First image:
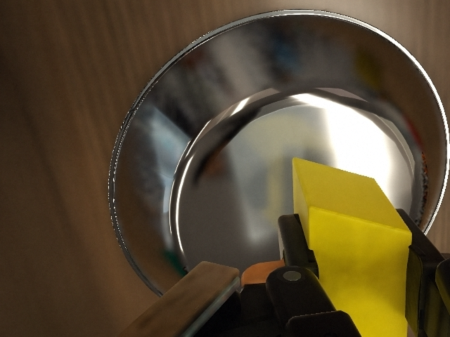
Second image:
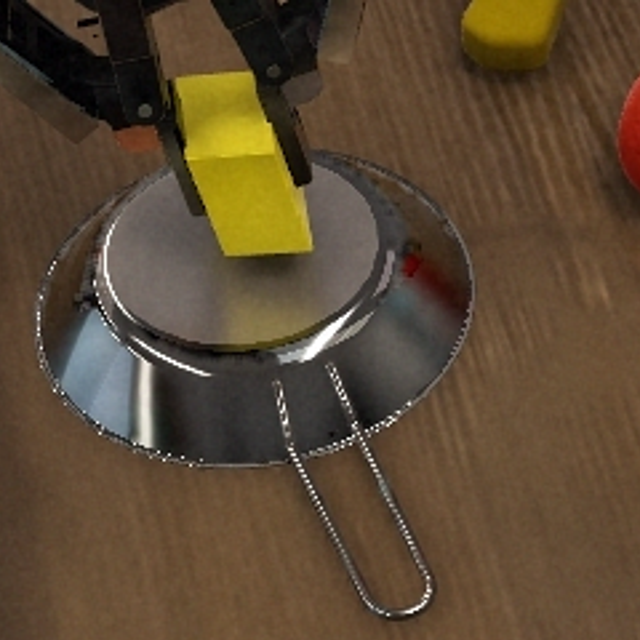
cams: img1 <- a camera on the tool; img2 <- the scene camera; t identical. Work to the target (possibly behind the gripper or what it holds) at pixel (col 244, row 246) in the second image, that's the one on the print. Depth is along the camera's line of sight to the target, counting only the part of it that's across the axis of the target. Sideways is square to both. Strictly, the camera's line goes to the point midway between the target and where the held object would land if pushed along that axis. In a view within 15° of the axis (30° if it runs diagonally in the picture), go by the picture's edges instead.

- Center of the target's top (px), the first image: (304, 216)
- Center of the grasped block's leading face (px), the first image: (333, 221)
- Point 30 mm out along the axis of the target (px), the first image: (334, 262)
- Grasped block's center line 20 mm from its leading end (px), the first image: (345, 249)
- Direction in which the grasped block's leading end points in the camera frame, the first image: [0.02, -0.34, 0.94]
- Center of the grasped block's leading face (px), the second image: (263, 212)
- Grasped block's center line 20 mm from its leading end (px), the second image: (243, 164)
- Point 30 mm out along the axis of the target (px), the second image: (233, 174)
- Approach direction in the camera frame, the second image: [0.13, 0.65, 0.75]
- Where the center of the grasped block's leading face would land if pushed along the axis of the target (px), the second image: (266, 237)
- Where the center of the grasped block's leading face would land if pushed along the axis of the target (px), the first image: (323, 207)

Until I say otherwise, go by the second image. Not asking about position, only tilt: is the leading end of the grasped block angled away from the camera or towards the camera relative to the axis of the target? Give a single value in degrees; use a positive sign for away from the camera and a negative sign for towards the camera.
-4

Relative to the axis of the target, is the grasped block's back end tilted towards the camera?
No

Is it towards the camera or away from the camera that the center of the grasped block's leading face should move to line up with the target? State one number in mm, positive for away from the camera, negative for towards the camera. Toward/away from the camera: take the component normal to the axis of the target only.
-2.5

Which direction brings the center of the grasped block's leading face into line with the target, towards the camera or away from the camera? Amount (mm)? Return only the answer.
2.5 mm towards

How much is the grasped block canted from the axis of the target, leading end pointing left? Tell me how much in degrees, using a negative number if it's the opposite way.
-10
